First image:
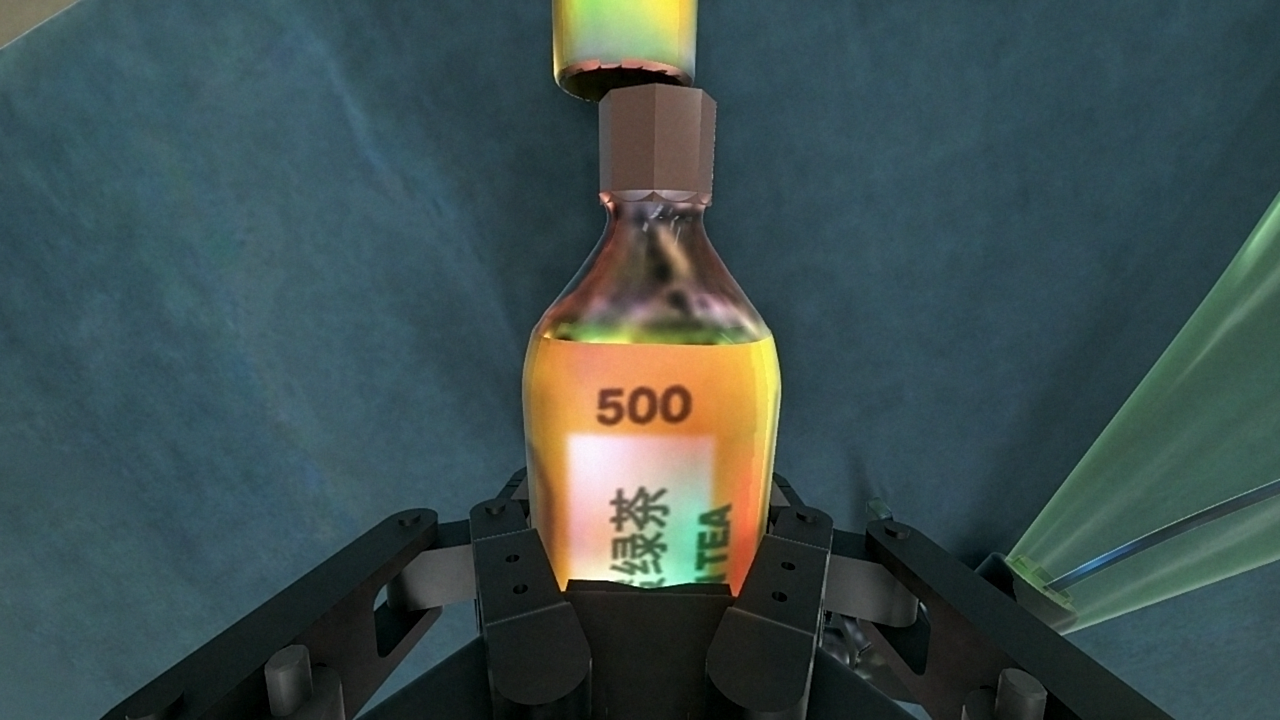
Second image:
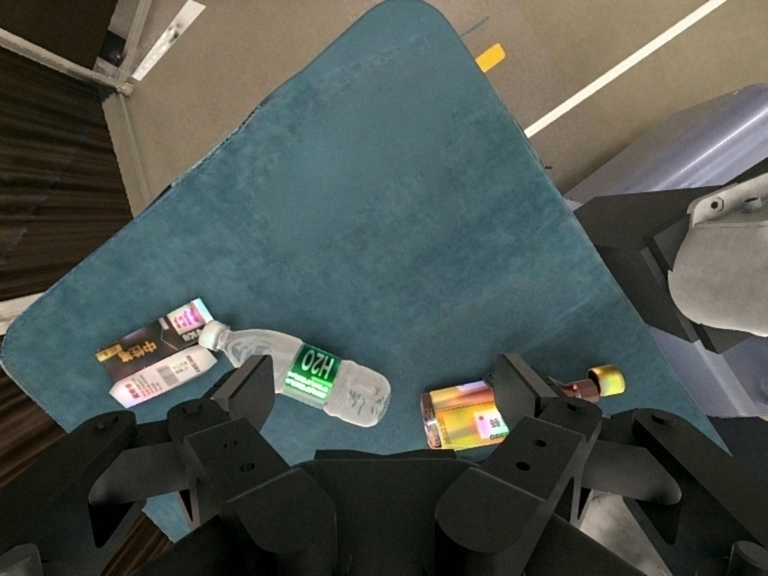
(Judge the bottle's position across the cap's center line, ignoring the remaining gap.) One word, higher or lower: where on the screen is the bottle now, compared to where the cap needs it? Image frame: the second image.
lower

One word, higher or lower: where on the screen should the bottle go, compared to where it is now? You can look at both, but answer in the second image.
higher

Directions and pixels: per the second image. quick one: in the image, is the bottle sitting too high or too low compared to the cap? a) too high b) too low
b
